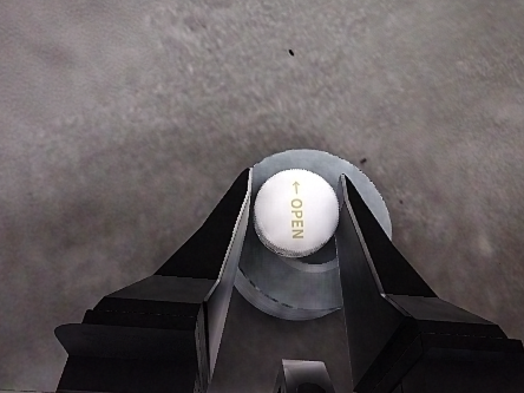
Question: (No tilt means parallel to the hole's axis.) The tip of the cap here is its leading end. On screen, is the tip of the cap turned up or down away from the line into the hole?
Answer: up
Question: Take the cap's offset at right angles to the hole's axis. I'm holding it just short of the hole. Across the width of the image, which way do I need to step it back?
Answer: To the right.
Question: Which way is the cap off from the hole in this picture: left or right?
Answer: left
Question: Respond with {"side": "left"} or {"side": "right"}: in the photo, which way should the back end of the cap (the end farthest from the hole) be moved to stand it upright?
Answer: {"side": "right"}
